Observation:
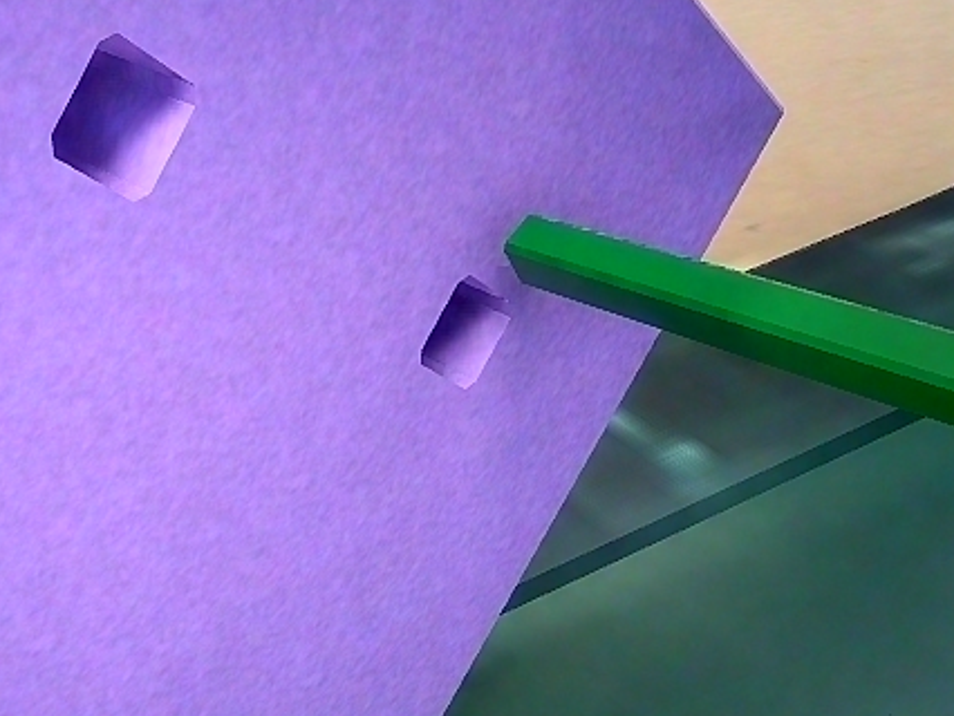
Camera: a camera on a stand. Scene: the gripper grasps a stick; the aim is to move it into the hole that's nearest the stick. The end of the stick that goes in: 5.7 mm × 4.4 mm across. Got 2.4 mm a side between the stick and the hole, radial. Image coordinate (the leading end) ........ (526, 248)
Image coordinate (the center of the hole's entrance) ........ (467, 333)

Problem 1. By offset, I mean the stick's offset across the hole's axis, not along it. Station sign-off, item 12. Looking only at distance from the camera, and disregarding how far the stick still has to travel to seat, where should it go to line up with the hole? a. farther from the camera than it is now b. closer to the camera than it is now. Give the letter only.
a
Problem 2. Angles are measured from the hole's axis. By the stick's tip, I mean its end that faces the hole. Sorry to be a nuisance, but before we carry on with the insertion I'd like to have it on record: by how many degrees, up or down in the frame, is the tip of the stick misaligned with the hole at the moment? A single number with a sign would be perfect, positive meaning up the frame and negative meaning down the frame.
-3°
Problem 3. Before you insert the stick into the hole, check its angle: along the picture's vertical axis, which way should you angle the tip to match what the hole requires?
Up
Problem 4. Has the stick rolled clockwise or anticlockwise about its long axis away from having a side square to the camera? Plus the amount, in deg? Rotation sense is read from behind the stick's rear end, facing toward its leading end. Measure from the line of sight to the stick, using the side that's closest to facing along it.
30 deg clockwise
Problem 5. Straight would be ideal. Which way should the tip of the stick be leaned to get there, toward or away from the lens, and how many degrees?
Toward the lens, 8°
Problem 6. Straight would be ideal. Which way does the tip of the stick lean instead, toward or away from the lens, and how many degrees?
Away from the lens, 8°
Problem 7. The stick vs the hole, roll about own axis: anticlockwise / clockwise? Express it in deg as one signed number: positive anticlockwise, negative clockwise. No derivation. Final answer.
-19
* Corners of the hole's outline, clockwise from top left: (464, 270), (517, 306), (469, 392), (415, 361)
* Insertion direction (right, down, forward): [-0.60, -0.39, 0.70]
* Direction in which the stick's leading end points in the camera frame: [-0.53, -0.31, 0.79]
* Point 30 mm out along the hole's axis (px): (767, 473)
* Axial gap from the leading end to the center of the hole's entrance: 3.0 mm
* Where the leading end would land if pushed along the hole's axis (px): (500, 238)
